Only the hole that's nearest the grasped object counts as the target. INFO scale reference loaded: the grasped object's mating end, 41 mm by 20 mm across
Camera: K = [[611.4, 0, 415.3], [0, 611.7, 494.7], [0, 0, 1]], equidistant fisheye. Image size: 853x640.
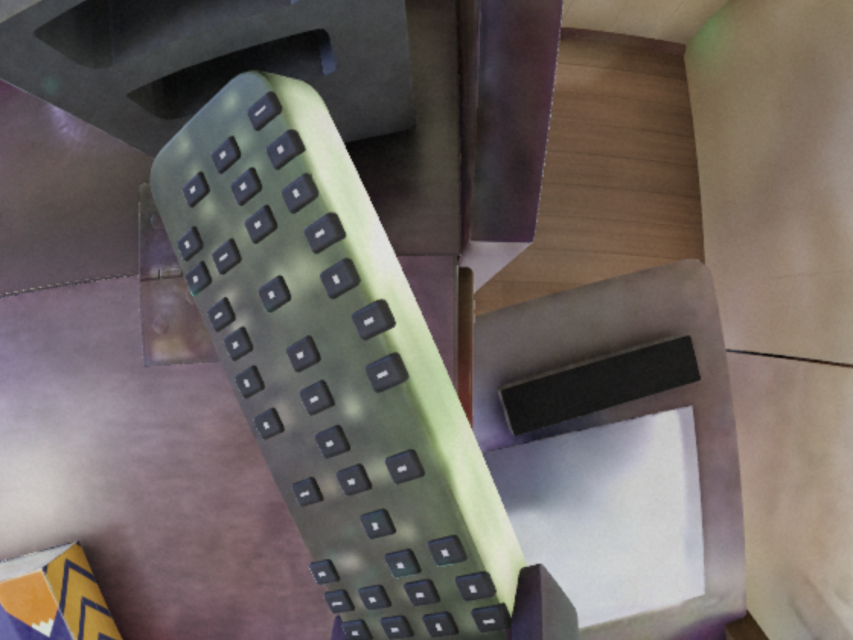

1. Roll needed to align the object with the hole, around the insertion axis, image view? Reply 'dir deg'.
cw 28
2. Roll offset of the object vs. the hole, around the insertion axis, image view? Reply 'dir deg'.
ccw 28
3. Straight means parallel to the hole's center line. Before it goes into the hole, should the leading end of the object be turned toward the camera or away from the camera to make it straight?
toward
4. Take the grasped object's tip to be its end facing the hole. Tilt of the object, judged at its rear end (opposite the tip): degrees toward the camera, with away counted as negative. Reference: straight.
6°
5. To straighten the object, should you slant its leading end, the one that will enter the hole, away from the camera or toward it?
toward
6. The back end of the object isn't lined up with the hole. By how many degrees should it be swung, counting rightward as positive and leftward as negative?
-12°
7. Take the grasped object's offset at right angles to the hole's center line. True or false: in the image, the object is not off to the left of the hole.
False
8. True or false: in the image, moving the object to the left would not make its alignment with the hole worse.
False
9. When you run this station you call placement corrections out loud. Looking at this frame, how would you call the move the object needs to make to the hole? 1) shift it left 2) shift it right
2
